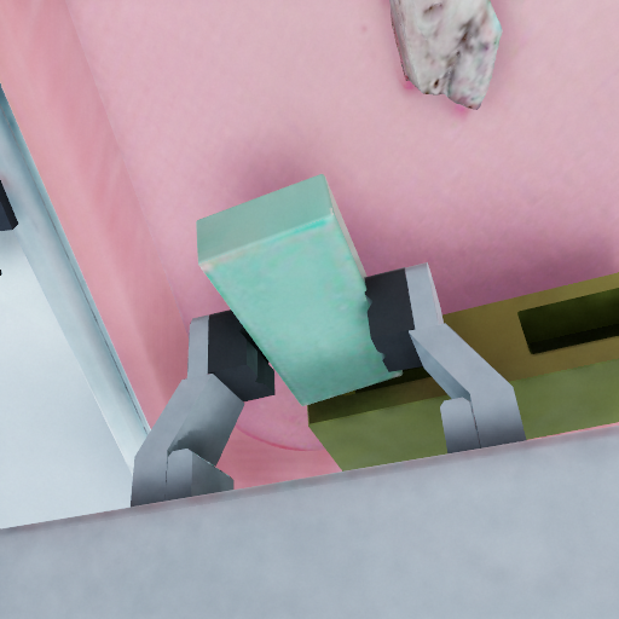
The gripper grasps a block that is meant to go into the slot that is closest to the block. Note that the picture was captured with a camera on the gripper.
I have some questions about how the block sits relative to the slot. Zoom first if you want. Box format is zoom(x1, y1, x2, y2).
zoom(200, 140, 530, 470)
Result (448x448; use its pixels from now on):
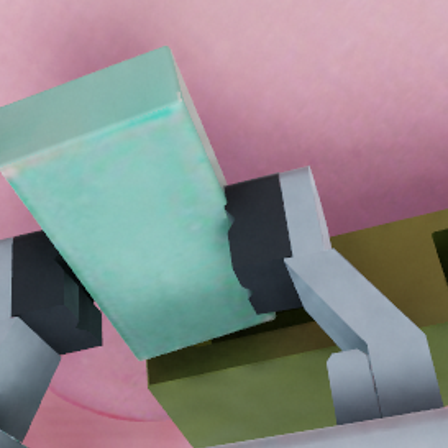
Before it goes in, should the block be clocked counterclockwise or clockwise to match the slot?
clockwise
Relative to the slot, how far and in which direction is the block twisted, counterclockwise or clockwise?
It's twisted 5.5° counterclockwise.
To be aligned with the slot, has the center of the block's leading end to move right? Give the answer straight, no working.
yes
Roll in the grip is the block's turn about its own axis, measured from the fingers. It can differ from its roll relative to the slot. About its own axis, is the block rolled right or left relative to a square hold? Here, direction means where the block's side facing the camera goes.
right
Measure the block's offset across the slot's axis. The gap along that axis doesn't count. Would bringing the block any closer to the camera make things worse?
Yes
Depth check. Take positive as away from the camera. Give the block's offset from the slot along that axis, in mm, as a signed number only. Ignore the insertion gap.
-1.1
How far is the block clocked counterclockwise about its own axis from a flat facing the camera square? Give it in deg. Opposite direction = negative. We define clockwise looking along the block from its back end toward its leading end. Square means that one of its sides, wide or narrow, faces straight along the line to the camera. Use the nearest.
-13.9
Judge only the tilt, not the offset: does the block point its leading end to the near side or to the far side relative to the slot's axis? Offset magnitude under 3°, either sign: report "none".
none
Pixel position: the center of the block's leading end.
(201, 314)
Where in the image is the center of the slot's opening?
(259, 302)
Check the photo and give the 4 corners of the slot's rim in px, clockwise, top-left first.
(187, 290), (324, 257), (337, 316), (193, 347)
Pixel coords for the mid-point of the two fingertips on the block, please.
(155, 215)
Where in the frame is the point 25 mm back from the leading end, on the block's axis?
(162, 244)
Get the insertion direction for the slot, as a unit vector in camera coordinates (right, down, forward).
[0.32, 0.56, 0.76]
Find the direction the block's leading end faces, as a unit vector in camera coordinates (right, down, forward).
[0.32, 0.57, 0.76]
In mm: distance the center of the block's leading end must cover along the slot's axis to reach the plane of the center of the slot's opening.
7.5 mm
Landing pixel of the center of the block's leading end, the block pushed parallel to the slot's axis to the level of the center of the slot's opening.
(210, 331)
